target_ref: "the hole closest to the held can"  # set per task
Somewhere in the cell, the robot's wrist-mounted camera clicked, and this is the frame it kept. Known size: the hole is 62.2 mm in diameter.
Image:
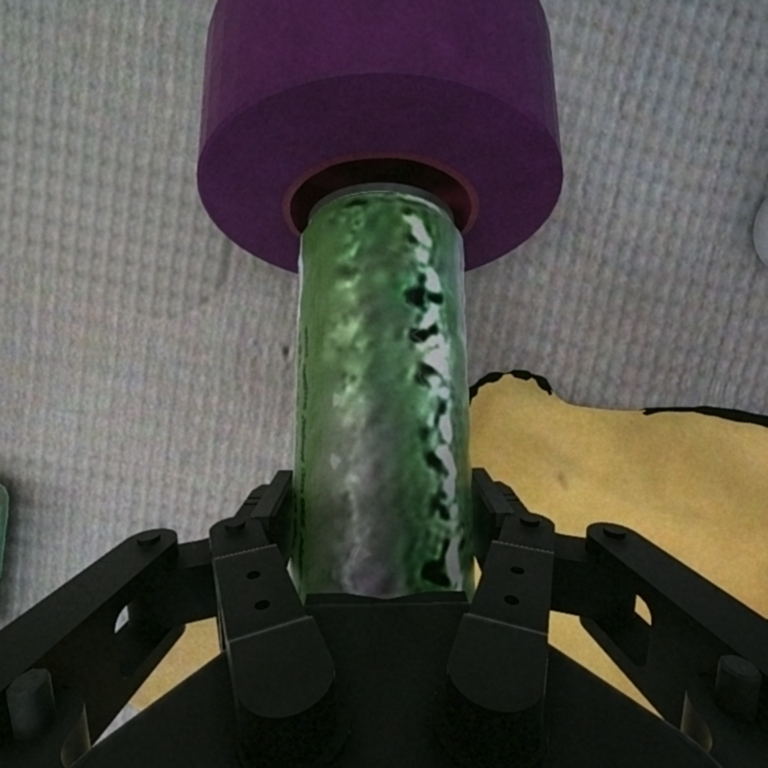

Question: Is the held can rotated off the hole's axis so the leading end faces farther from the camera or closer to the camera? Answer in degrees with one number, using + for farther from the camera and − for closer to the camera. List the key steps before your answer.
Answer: If it were straight, the held can would be seen about 60° from end-on
It's seen about 60° from end-on
Its back end leans 60 - 60 = 0°
So: 0

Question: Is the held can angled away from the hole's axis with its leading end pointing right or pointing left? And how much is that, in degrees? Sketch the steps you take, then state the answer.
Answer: Leading end at (381, 227)
50 mm back along its center line: (381, 363)
If it were straight, that would be at (382, 363)
The difference has a component of 1.1 px left
At about 2.95 px/mm, that's 1.1 / 2.95 = 0.4 mm
Its back end leans asin(0.4 / 50) = 0° that way
So: 0°

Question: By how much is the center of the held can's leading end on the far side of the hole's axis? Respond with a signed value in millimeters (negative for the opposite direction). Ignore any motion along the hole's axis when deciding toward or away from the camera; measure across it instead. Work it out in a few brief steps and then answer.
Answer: Leading end at (381, 227), hole at (380, 218)
Gap along the axis ≈ 0.6 mm
Pushed straight in, it lands at (381, 225)
Its miss has a component of 6.8 px farther from the camera
Scale that way ≈ 1.53 px/mm
Offset = 6.8 / 1.53 = 4.4 mm
So: 4.4

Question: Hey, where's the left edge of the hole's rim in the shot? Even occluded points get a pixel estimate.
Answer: (291, 219)

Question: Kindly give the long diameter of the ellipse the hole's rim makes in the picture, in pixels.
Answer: 181

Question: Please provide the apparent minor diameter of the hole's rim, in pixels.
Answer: 101

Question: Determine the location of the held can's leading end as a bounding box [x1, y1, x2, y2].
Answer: [308, 182, 453, 259]

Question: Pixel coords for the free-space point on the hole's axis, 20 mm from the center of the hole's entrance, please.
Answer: (381, 272)
